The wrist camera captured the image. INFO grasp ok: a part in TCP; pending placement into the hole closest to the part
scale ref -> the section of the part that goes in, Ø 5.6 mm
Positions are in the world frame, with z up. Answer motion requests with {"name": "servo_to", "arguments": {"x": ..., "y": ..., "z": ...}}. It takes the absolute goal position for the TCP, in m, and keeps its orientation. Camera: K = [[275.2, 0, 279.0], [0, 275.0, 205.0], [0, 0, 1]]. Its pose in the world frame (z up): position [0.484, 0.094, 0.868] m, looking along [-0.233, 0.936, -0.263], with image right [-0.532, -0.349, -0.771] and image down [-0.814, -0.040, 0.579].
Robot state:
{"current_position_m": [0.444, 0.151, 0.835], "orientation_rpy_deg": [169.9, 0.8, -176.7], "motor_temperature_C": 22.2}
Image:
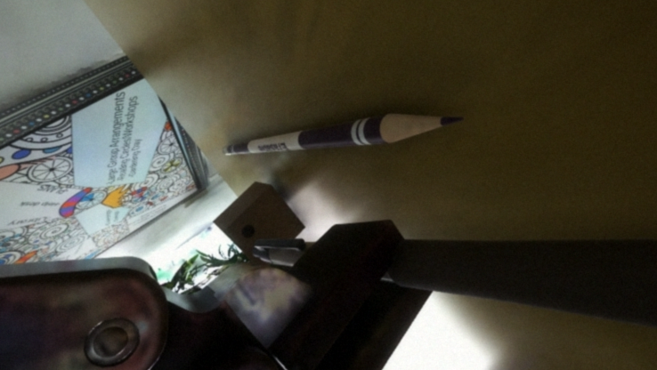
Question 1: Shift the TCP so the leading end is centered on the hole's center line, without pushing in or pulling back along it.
{"name": "servo_to", "arguments": {"x": 0.442, "y": 0.151, "z": 0.829}}
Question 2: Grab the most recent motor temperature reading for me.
22.2 C
